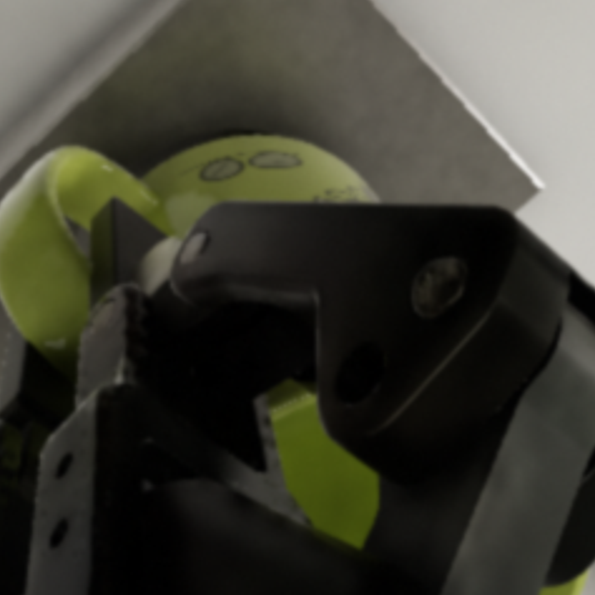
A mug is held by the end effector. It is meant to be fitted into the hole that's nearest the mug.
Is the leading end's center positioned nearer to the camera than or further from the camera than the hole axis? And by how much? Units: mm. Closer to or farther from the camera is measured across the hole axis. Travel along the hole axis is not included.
Nearer, 9 mm
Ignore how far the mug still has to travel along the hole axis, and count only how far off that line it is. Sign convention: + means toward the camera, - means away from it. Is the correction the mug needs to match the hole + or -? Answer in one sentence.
The correction is -.
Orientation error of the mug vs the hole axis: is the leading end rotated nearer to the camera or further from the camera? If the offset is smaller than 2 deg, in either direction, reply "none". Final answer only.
Further
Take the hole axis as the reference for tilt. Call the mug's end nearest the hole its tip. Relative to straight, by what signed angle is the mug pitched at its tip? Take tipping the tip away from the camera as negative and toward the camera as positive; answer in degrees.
-3°
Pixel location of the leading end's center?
(242, 277)
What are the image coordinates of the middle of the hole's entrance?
(217, 260)
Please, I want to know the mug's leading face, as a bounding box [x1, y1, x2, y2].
[85, 134, 389, 408]
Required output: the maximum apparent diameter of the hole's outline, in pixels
292 px
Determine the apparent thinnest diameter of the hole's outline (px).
241 px
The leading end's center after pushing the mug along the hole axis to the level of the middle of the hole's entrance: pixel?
(223, 231)
